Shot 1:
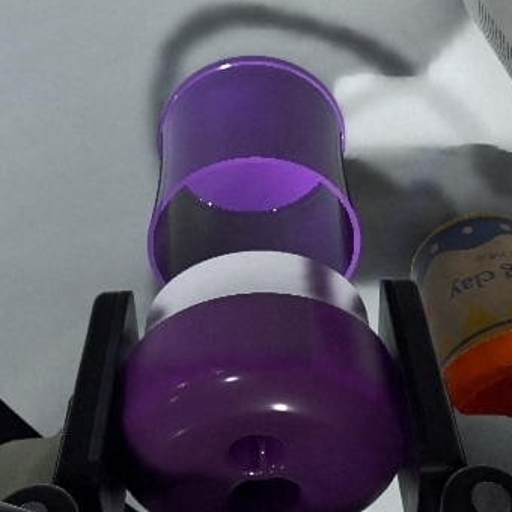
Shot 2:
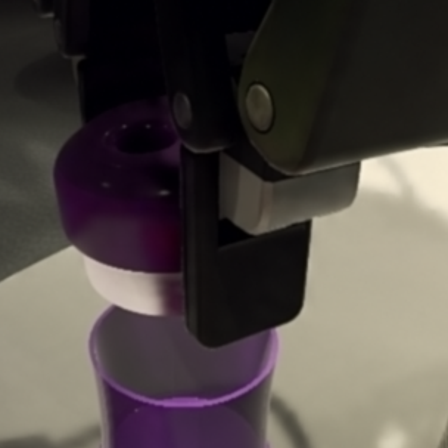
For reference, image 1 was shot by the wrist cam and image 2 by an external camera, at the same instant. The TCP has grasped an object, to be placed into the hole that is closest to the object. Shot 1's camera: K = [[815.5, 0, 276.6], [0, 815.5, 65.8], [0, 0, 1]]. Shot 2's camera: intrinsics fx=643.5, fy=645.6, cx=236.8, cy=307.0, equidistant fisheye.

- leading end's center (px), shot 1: x=257, y=332
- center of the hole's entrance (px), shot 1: x=254, y=247
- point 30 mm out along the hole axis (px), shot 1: x=256, y=360
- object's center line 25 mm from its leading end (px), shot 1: x=261, y=463
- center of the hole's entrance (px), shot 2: x=183, y=338
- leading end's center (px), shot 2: x=181, y=253
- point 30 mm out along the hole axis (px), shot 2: x=183, y=223
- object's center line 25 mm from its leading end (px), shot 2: x=172, y=143
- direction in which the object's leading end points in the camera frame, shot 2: [0.02, 0.77, 0.64]
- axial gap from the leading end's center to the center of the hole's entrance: 23 mm
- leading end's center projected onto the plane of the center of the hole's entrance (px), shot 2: x=182, y=339
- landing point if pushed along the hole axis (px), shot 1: x=255, y=248
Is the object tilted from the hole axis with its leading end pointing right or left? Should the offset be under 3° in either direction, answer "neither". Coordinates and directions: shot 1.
neither
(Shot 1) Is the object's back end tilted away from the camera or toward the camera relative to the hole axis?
away
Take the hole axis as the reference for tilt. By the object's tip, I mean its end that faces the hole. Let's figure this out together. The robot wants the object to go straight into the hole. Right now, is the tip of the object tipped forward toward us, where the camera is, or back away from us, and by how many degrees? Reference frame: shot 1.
Forward toward us, 4.9 degrees.
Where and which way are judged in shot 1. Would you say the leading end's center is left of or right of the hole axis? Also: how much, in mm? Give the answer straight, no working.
0 mm
